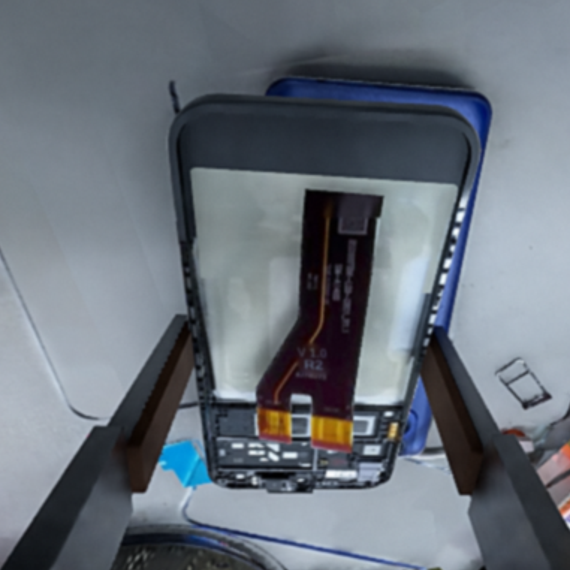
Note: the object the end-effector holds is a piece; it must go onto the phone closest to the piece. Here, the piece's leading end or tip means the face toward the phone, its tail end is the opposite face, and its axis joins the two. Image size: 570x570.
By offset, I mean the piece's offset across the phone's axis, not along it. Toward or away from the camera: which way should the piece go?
Away from the camera
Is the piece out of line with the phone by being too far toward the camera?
Yes
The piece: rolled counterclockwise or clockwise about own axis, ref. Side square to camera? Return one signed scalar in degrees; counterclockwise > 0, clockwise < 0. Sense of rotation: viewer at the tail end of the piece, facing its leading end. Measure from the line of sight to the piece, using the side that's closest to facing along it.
-1.8
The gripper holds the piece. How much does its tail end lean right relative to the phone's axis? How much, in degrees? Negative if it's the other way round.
-4.8
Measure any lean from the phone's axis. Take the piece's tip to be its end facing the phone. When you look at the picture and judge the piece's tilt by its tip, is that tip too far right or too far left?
The tip is too far right.
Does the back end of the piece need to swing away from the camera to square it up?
No
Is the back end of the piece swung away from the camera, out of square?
Yes
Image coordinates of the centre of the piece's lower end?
(310, 339)
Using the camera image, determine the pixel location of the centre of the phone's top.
(361, 307)
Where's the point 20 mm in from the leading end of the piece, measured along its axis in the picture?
(309, 392)
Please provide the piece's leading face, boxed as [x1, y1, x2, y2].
[167, 83, 483, 474]
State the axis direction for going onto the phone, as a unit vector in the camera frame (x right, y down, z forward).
[-0.10, -0.35, 0.93]
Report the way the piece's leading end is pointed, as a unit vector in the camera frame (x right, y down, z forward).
[-0.03, -0.51, 0.86]
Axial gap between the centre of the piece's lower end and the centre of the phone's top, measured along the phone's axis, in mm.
18 mm
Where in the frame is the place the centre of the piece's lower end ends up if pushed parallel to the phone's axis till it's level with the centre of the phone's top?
(309, 308)
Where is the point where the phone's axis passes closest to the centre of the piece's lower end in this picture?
(368, 338)
